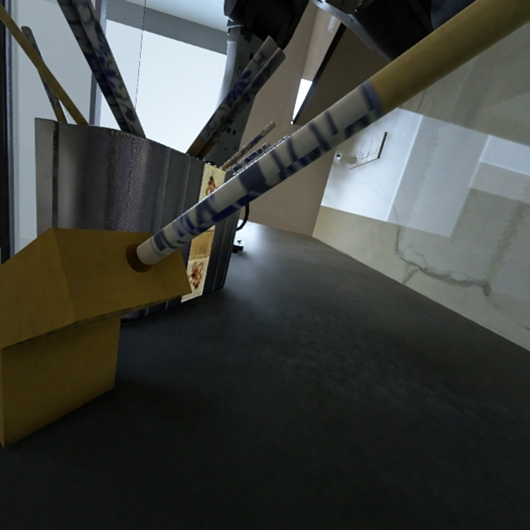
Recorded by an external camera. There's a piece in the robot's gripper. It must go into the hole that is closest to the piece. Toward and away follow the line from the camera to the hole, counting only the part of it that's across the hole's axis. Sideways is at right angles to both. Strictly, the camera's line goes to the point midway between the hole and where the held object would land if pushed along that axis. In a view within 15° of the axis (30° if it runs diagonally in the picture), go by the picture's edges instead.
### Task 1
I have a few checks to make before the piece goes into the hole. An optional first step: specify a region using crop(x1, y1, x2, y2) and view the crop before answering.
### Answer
crop(90, 190, 210, 310)
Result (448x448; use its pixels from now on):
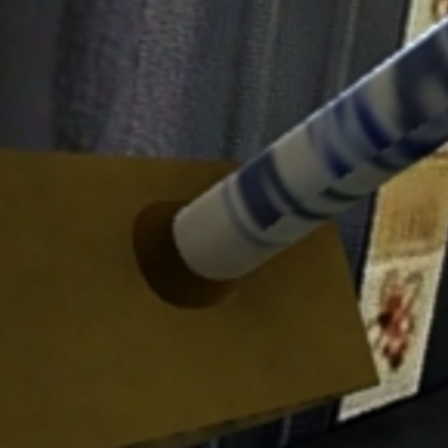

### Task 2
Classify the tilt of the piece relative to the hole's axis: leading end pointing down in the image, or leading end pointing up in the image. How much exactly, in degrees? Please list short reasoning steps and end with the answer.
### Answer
Leading end at [208, 246]
20 mm back along its center line: [372, 134]
If it were straight, that would be at [381, 164]
The difference has a component of 31.1 px up in the image
At about 14.13 px/mm, that's 31.1 / 14.13 = 2.2 mm
Its tail end leans asin(2.2 / 20) = 6° that way, so its leading end points down in the image
=> 6 degrees down
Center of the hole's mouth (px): [190, 253]
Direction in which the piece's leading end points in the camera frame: [-0.81, 0.39, 0.43]
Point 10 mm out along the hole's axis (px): [268, 216]
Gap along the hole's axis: 2.6 mm
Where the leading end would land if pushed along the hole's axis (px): [188, 256]
